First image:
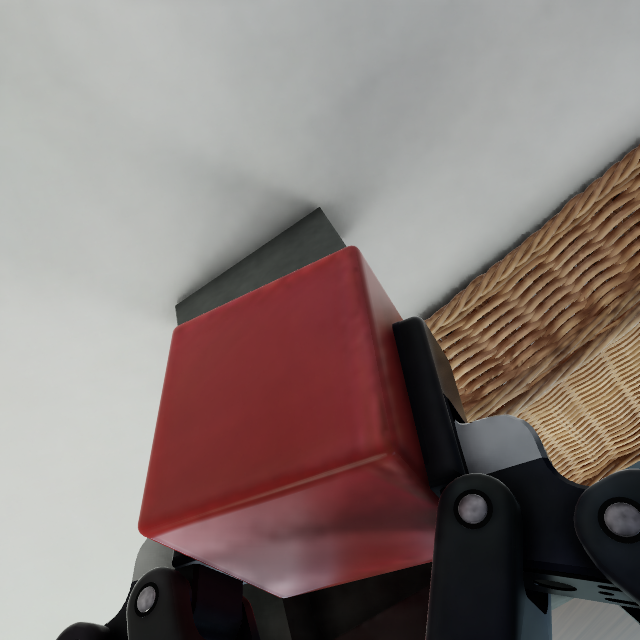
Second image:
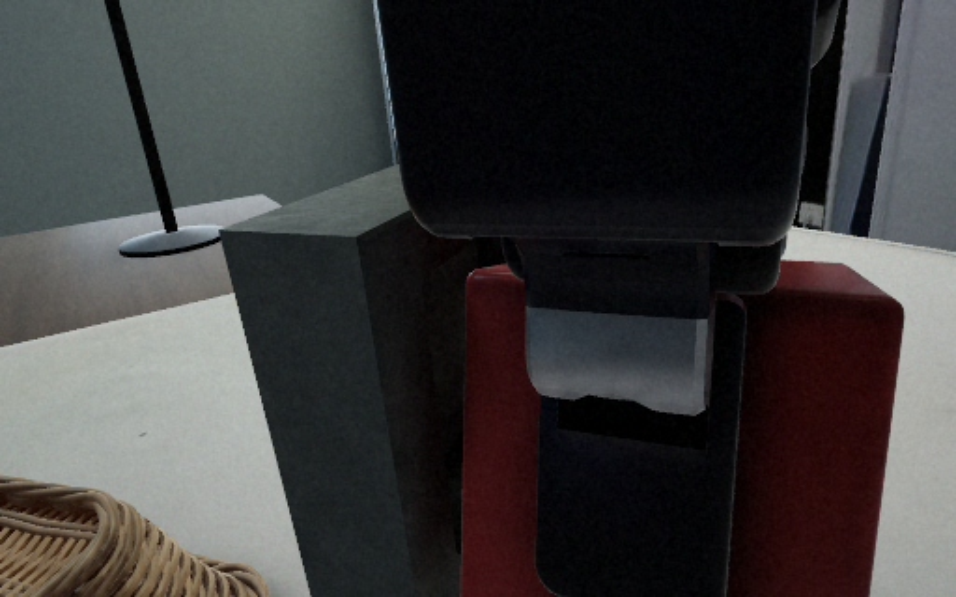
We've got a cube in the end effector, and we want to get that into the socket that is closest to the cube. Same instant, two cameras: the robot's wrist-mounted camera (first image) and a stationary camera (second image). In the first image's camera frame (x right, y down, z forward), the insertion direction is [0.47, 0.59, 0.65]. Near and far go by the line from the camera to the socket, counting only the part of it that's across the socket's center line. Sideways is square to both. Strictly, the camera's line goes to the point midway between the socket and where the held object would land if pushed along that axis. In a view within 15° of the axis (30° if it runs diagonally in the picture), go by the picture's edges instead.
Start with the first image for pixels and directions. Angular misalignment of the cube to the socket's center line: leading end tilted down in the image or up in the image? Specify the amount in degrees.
0 degrees
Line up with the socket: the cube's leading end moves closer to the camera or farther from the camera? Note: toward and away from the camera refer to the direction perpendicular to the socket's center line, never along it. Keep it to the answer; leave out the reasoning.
Farther
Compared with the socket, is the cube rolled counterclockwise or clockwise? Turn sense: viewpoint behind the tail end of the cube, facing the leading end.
Clockwise
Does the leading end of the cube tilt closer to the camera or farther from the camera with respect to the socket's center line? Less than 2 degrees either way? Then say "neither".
neither
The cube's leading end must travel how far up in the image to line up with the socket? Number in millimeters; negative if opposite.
-8.6
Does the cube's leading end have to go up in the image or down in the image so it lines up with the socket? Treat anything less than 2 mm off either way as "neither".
Down
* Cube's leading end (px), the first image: (362, 473)
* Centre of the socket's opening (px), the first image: (351, 508)
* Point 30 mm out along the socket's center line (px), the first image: (292, 461)
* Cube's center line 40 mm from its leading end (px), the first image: (280, 395)
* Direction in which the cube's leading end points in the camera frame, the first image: [0.47, 0.59, 0.65]
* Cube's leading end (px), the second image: (522, 400)
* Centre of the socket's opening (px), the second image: (503, 359)
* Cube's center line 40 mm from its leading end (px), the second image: (778, 441)
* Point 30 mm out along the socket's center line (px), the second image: (669, 381)
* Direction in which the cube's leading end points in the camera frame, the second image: [-0.90, -0.08, 0.42]
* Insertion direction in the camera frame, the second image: [-0.91, -0.08, 0.42]
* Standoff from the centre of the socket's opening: 6.8 mm
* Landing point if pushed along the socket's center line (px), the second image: (487, 394)
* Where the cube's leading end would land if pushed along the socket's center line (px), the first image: (373, 483)
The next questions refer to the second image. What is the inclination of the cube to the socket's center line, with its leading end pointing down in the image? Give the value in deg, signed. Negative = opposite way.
0
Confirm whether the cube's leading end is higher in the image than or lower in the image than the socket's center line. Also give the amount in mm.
Lower, 6.7 mm
